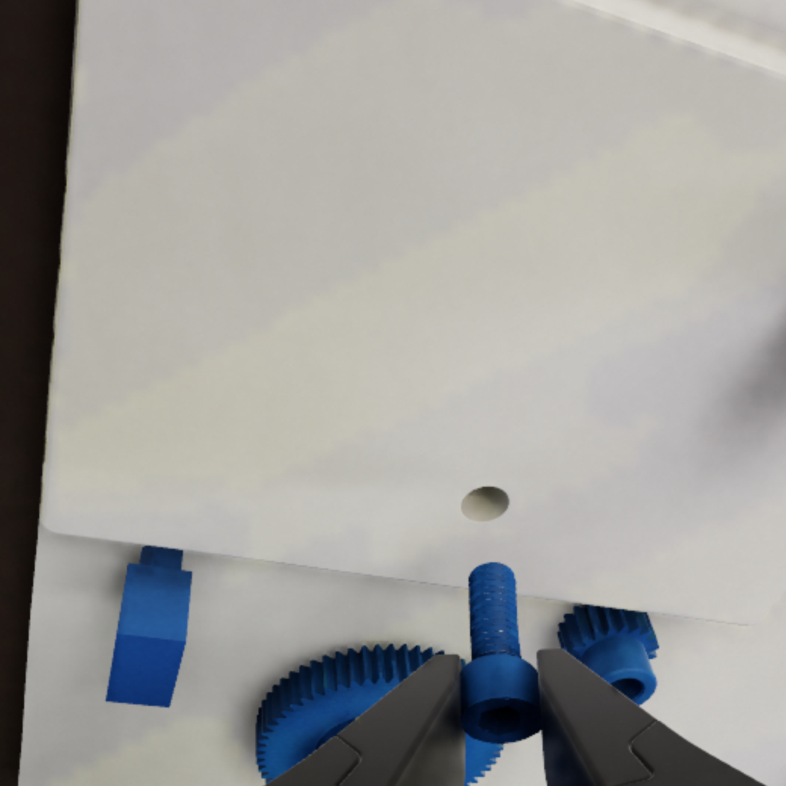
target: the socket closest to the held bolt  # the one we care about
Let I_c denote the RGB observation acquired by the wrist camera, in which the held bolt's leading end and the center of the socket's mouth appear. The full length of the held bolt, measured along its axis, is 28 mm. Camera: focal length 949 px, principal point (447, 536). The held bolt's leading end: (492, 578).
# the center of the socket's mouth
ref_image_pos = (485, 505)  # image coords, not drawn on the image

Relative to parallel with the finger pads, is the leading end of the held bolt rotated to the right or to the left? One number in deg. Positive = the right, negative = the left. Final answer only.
-1
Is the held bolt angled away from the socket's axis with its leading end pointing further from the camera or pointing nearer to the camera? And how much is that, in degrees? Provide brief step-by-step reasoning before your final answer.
If it were straight, the held bolt would be seen about 49° from end-on
It's seen about 49° from end-on
Its back end leans 49 - 49 = 0°
Answer: 0°
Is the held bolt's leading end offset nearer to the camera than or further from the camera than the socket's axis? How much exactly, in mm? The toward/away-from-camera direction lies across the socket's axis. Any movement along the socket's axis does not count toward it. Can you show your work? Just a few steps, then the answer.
Leading end at (492, 578), socket at (485, 505)
Gap along the axis ≈ 21.6 mm
Pushed straight in, it lands at (472, 491)
Its miss has a component of 16.2 px nearer to the camera
Scale that way ≈ 3.94 px/mm
Offset = 16.2 / 3.94 = 4.1 mm
Answer: nearer, 4.1 mm
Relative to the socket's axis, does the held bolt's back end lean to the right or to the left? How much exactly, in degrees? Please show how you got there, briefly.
Leading end at (492, 578)
20 mm back along its center line: (498, 677)
If it were straight, that would be at (513, 674)
The difference has a component of 15.7 px to the left
At about 6.59 px/mm, that's 15.7 / 6.59 = 2.4 mm
Its back end leans asin(2.4 / 20) = 7° that way, so its leading end points to the right
Answer: left, 7°
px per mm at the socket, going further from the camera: 3.9
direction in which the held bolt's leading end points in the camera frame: [-0.02, -0.72, 0.69]
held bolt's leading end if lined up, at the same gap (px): (505, 591)
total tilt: 7°
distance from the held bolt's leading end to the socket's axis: 4.5 mm
